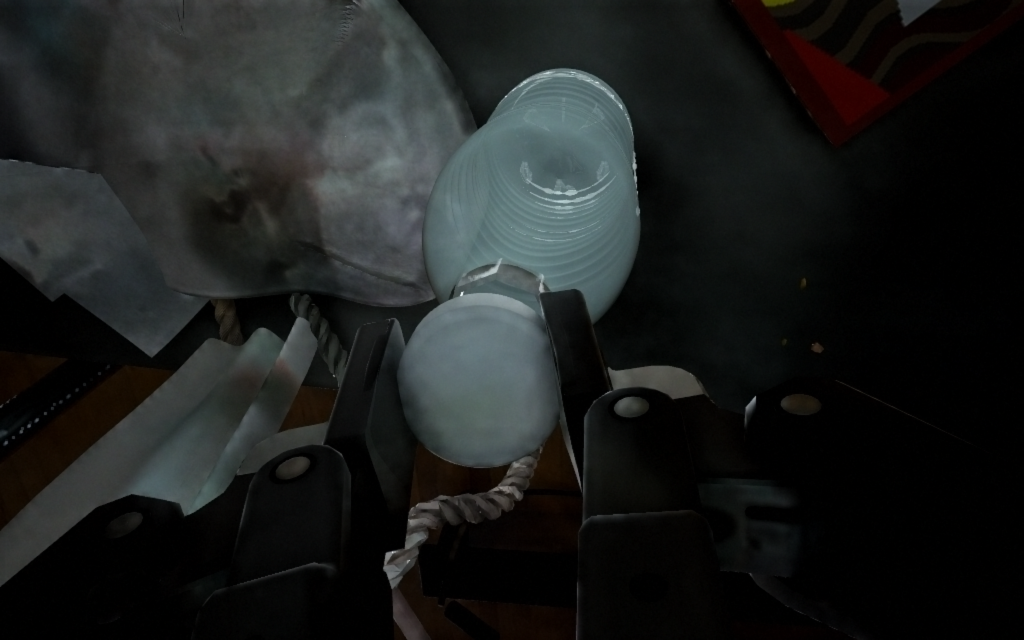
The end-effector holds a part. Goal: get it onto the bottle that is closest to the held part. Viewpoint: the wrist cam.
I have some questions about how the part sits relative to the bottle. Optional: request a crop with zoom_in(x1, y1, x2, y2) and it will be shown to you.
zoom_in(340, 190, 660, 510)
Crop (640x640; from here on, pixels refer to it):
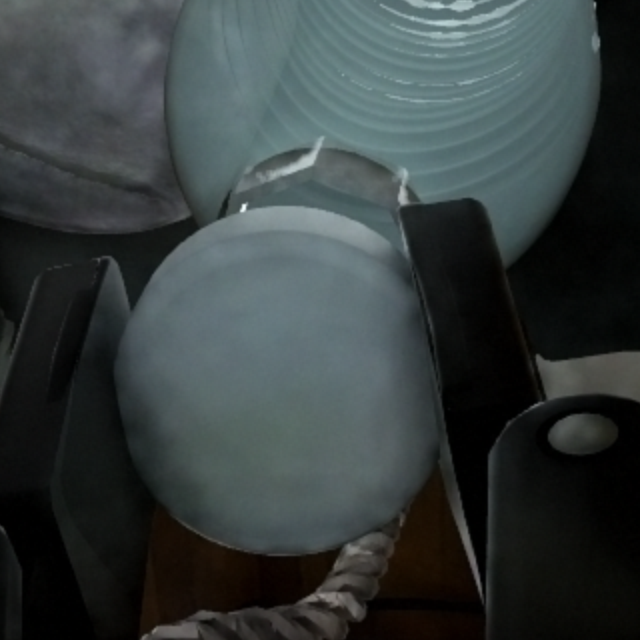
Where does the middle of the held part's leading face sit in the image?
(287, 359)
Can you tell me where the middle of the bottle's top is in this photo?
(318, 272)
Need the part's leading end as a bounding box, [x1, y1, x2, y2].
[128, 205, 445, 505]
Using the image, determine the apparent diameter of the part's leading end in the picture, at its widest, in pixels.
318
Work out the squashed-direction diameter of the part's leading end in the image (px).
300
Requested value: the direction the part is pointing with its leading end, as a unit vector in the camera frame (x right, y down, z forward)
[0.00, -0.24, 0.97]
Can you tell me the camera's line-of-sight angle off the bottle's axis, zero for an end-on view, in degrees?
28.4
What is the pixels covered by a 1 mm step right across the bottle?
9.3
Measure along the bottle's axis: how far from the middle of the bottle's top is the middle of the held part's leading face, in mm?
21.2 mm
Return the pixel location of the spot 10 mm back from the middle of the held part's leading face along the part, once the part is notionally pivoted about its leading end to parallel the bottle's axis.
(268, 418)
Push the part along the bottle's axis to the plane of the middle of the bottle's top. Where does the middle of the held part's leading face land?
(320, 258)
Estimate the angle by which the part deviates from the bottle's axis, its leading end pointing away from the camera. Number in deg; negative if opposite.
+14.3
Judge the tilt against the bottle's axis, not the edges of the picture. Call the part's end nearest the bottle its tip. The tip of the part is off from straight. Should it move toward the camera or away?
toward
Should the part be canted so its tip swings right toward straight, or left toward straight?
Right
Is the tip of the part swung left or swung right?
It's swung left.
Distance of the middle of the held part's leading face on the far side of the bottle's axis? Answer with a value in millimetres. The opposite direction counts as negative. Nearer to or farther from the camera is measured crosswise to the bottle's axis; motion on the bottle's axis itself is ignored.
-1.6
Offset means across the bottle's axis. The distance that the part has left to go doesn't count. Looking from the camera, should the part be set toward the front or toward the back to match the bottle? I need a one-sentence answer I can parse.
It should be set toward the back.
